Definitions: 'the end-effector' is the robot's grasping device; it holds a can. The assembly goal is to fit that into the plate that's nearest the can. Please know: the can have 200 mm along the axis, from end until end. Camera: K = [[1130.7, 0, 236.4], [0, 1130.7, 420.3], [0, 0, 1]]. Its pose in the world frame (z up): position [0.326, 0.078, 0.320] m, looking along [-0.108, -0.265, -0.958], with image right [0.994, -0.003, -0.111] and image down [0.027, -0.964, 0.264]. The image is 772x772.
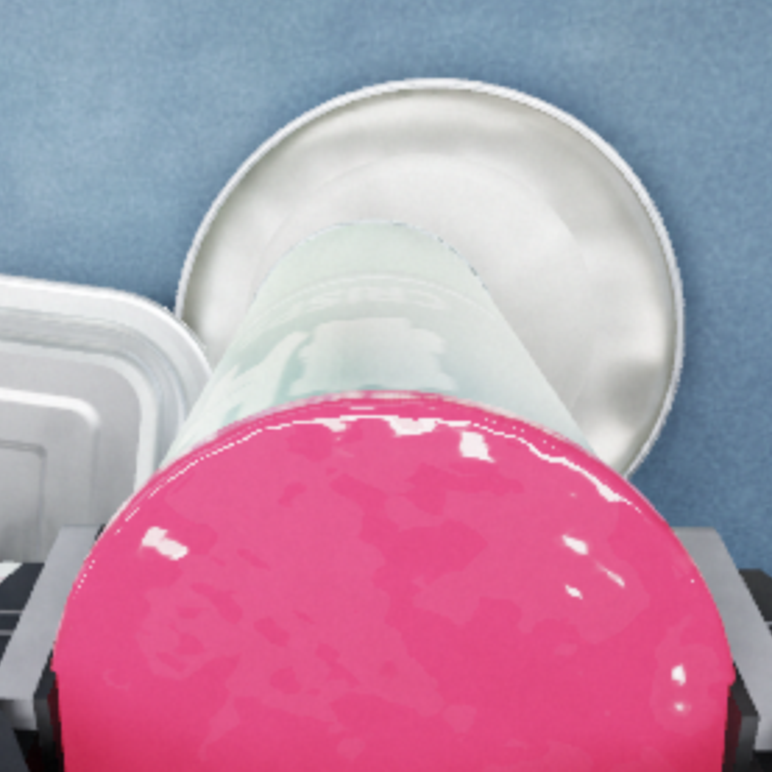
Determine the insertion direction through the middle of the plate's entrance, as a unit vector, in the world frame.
[0.00, 0.00, -1.00]

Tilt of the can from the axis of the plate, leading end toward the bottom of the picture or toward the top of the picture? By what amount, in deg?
down, 0.1 degrees

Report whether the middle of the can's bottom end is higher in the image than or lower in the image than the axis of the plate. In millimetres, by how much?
lower, 0.7 mm

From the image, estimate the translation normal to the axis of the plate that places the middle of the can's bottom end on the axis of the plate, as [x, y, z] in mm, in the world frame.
[14.4, 0.7, 0.0]

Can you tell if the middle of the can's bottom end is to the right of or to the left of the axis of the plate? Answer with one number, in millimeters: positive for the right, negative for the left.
-14.4

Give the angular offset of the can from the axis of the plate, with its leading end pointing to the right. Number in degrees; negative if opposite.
-0.2

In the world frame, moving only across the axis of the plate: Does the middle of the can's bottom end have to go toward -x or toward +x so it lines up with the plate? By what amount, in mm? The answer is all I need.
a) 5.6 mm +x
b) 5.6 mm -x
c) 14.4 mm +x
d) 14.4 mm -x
c

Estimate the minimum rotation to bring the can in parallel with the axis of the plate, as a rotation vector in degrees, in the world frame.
[0, 0, 0]
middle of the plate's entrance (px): [423, 343]
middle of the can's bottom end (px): [370, 346]
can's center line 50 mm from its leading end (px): [371, 389]
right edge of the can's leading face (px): [499, 348]
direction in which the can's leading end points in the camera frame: [0.11, -0.26, 0.96]
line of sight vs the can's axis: 11.5 degrees
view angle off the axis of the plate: 11.8 degrees
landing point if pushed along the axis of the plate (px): [370, 344]
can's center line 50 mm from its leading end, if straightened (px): [370, 389]
